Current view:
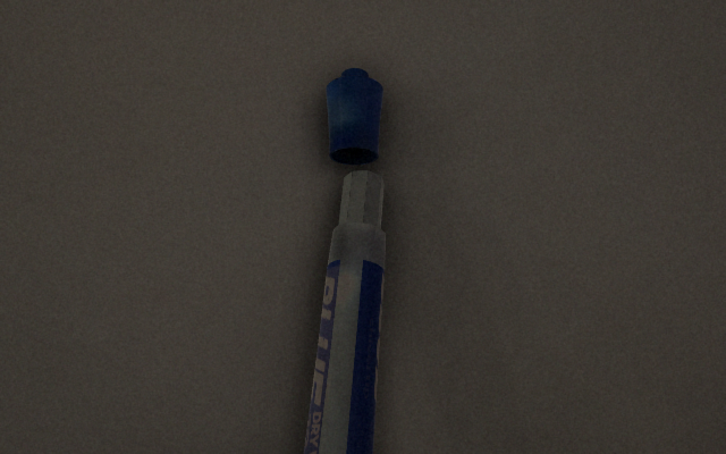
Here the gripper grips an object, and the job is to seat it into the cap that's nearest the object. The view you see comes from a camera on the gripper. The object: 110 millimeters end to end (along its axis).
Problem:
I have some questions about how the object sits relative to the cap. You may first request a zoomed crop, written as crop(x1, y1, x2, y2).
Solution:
crop(240, 70, 460, 290)
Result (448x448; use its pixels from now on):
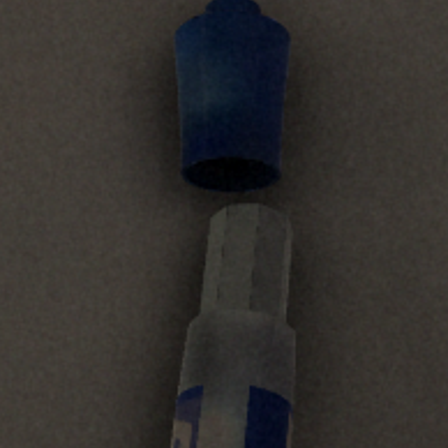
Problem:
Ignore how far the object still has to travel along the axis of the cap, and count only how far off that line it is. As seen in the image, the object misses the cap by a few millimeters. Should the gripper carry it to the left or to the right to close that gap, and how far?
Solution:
To the left, 3.4 mm
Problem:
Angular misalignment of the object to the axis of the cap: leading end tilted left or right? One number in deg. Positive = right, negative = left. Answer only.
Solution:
4
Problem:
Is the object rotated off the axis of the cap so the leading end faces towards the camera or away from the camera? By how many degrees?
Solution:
away, 12°
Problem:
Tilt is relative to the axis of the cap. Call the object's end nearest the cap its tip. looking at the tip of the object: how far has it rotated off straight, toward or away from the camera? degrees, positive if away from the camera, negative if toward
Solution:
+12°
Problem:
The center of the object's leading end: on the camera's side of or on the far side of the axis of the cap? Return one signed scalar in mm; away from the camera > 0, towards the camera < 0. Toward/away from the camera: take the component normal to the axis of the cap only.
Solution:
0.5
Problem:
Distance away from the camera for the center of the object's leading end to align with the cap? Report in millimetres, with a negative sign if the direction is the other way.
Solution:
-0.5
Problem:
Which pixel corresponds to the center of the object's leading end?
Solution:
(251, 225)
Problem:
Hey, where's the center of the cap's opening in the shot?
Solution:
(230, 174)
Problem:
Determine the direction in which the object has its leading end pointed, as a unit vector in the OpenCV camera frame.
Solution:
[0.08, -0.89, 0.45]
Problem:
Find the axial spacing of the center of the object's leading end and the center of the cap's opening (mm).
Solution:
8.1 mm
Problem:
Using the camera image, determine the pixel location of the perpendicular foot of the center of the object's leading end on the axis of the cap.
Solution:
(230, 223)
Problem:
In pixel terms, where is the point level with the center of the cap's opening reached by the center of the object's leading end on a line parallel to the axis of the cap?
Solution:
(252, 176)
